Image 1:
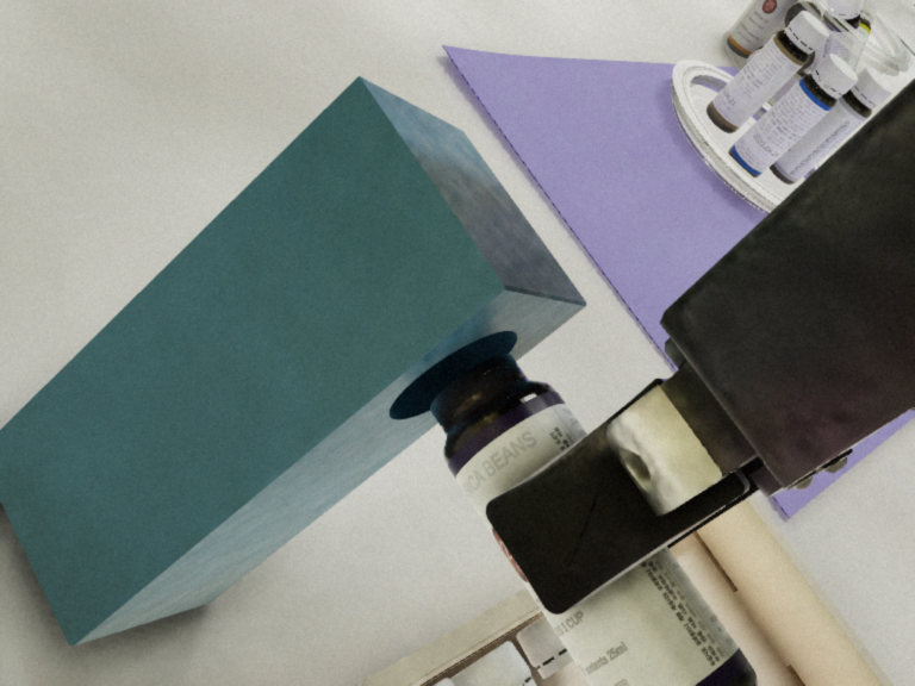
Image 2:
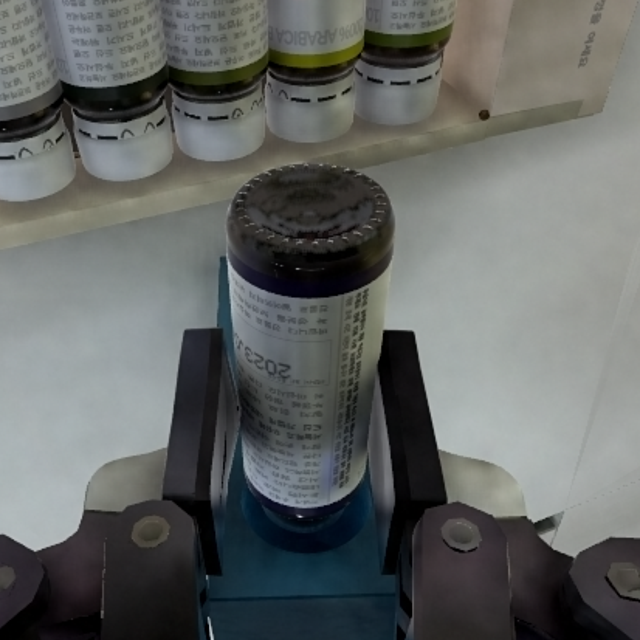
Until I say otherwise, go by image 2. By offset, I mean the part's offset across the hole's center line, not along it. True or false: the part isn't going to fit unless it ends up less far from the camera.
False
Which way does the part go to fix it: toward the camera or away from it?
Away from the camera, 1.9 mm.
